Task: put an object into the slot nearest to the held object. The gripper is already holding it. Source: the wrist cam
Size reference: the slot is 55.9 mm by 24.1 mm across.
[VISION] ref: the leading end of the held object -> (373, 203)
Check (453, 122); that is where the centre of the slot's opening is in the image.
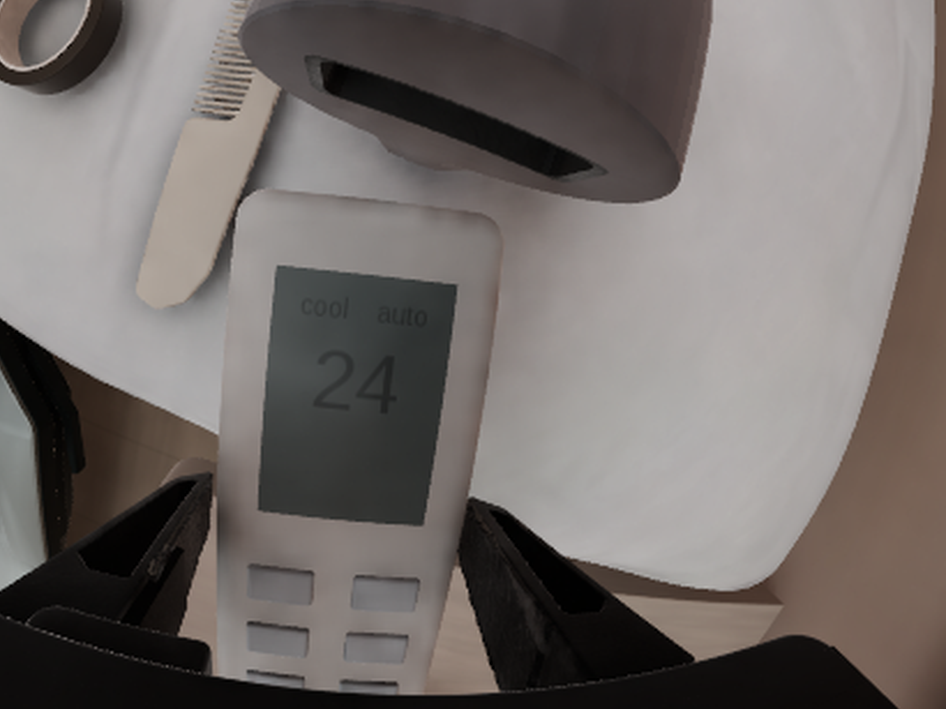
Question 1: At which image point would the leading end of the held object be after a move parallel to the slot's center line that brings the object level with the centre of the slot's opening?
(407, 106)

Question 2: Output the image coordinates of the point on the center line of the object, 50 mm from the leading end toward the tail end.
(346, 447)

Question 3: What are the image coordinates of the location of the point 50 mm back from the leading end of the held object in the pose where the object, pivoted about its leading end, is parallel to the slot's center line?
(295, 431)

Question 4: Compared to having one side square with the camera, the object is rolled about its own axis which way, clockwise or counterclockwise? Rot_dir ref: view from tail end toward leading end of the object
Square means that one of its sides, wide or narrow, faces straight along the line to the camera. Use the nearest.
clockwise

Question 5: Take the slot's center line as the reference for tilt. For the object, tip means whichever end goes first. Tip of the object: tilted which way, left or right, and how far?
13° to the left

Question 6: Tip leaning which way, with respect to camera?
Away from the camera.

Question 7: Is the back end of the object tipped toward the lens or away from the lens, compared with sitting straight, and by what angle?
Toward the lens, 3°

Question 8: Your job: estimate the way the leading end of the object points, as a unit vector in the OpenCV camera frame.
[0.11, -0.99, -0.07]

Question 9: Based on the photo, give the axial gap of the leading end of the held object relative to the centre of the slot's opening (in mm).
21.2 mm
